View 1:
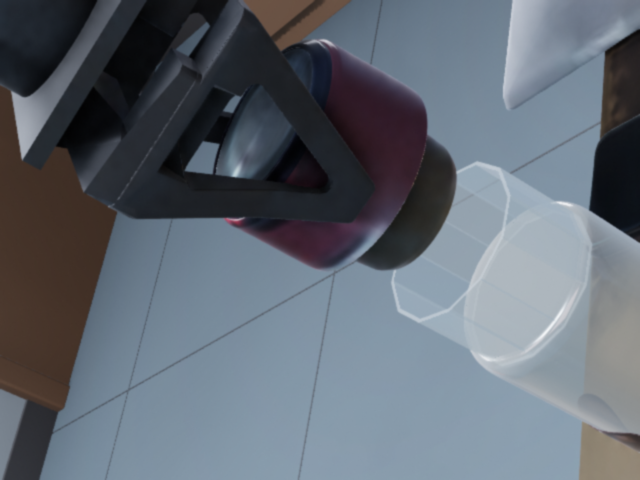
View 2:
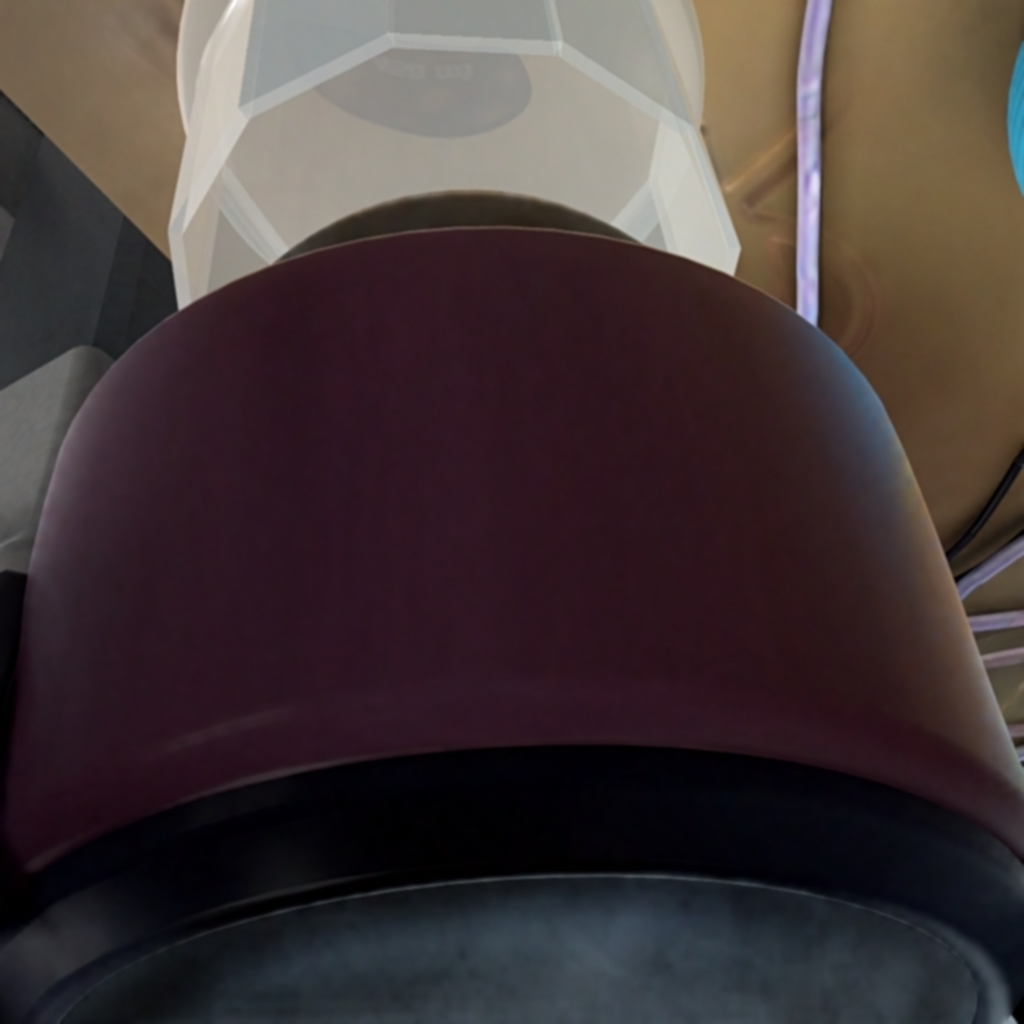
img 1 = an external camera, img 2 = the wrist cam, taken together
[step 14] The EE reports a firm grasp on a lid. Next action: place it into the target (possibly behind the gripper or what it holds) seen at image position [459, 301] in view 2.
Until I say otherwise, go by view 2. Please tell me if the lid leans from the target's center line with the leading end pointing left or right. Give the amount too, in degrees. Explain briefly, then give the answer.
Leading end at [469, 383]
50 mm back along its center line: [500, 855]
If it were straight, that would be at [506, 852]
The difference has a component of 6.2 px left
At about 14.15 px/mm, that's 6.2 / 14.15 = 0.4 mm
Its tail end leans asin(0.4 / 50) = 0° that way
Answer: 0 degrees

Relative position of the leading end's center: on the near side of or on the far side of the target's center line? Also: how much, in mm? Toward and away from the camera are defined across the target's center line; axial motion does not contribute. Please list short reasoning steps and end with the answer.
View 2: leading end at [469, 383], target at [459, 301]
View 1: leading end at [415, 211], target at [448, 240]
Let g be the gap along the axis, d the offset away from view 2's camera, and s the offset to the right in view 2
s ≈ 0.4 mm
In view 2 it looks 8.1 mm out along the axis: 0.61 g + 0.79 d = 8.1
In view 1 it looks 15.0 mm out along the axis: 0.86 g - 0.1 d - 0.5 s = 15.0
Solving: g = 17.3 mm, d = -3.1 mm
Answer: near side, 3.1 mm

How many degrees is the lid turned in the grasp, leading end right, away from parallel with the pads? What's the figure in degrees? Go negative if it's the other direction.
-1

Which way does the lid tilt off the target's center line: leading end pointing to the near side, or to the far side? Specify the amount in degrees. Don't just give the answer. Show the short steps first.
If it were straight, the lid would be seen about 41° from end-on
It's seen about 42° from end-on
Its tail end leans 42 - 41 = 1° to the far side, so its leading end points to the near side
Answer: near side, 1 degree
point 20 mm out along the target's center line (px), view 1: [404, 215]
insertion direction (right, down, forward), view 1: [0.79, 0.43, 0.44]
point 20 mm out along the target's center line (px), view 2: [468, 425]
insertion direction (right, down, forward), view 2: [-0.08, -0.73, 0.68]
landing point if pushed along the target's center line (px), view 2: [460, 278]
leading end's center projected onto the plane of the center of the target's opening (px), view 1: [452, 232]

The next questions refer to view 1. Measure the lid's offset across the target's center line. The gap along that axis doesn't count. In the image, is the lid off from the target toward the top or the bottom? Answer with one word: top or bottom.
top

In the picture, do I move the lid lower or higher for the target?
Move it lower in the picture.
